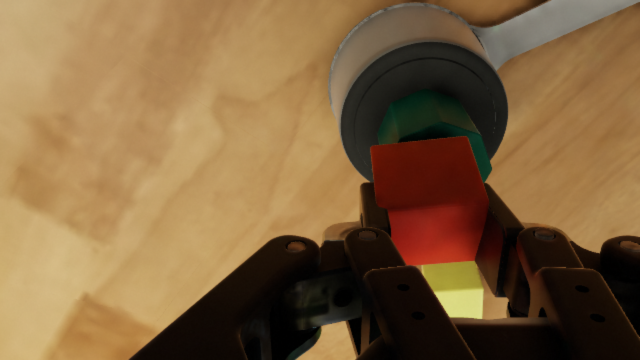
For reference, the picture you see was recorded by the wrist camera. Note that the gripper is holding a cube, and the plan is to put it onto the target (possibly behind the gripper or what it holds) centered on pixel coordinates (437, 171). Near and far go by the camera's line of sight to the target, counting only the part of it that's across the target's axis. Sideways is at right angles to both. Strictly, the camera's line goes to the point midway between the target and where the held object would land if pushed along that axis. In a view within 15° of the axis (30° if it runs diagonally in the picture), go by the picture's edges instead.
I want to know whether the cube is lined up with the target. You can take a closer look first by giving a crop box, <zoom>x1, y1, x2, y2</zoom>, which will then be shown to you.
<zoom>290, 20, 550, 280</zoom>
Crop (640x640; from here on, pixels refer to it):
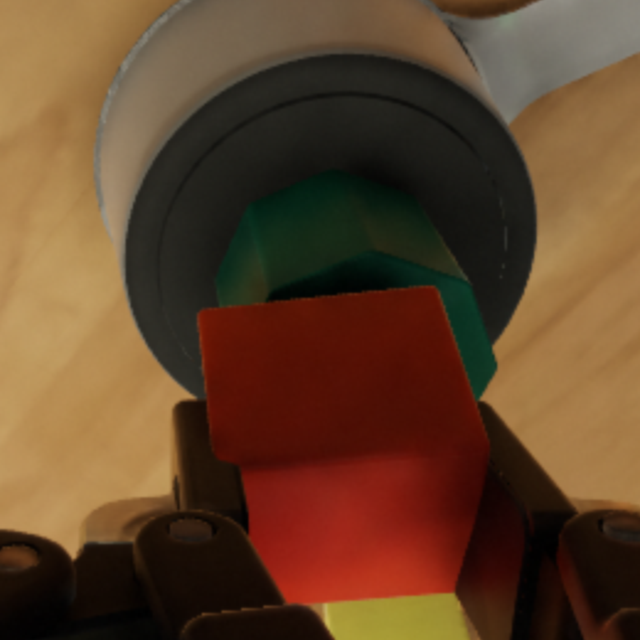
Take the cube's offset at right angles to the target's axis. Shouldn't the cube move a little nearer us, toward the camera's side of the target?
No
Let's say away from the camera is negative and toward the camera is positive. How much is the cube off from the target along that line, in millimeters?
+5.3 mm
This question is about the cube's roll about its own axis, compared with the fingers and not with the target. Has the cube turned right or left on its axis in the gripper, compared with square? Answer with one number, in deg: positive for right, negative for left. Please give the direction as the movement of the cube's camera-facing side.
-7
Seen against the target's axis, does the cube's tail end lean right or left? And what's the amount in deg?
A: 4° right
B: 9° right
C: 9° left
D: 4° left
D
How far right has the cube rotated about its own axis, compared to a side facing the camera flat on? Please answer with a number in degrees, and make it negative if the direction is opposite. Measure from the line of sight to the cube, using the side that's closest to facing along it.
8
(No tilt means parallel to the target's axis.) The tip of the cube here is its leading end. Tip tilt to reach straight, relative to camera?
12° away from the camera.
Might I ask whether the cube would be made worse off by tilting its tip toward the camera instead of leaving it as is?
Yes
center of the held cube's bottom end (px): (316, 370)
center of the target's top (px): (363, 373)
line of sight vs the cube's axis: 41°
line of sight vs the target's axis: 30°
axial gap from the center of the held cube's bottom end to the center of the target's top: 4.0 mm
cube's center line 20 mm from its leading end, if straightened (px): (338, 440)
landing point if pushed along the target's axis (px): (313, 357)
